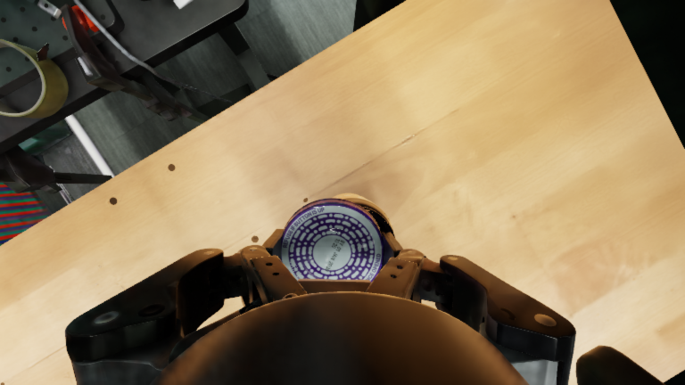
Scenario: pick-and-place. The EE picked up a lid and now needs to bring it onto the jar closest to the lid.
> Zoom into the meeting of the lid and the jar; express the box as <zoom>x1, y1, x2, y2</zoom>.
<zoom>220, 130, 440, 350</zoom>
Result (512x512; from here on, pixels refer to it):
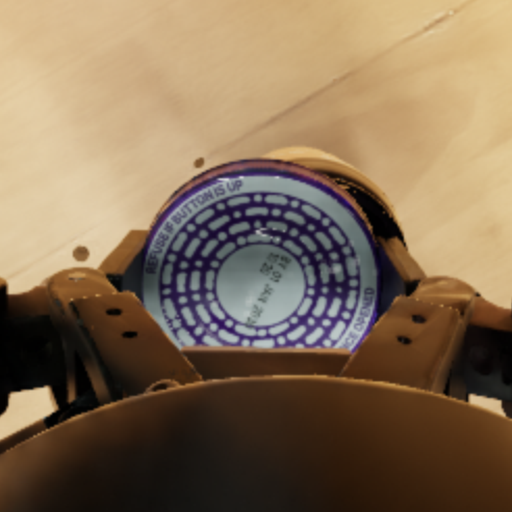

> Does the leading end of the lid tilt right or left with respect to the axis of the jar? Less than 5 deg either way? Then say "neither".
neither
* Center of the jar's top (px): (315, 280)
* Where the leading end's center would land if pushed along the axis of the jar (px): (261, 262)

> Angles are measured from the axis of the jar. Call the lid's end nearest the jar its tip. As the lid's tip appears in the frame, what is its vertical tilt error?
Tip tilted up

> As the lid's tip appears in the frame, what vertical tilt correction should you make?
Tip tilted down

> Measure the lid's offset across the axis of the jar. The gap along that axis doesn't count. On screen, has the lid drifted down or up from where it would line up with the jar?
Up

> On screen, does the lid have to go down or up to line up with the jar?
Down
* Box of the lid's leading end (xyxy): [141, 158, 378, 377]
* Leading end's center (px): (260, 272)
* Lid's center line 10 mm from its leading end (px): (260, 288)
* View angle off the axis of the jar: 16 deg

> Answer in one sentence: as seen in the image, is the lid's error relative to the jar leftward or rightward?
Its error is leftward.

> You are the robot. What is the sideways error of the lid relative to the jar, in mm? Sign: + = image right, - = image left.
-16 mm
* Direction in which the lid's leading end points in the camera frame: [-0.04, -0.21, 0.98]
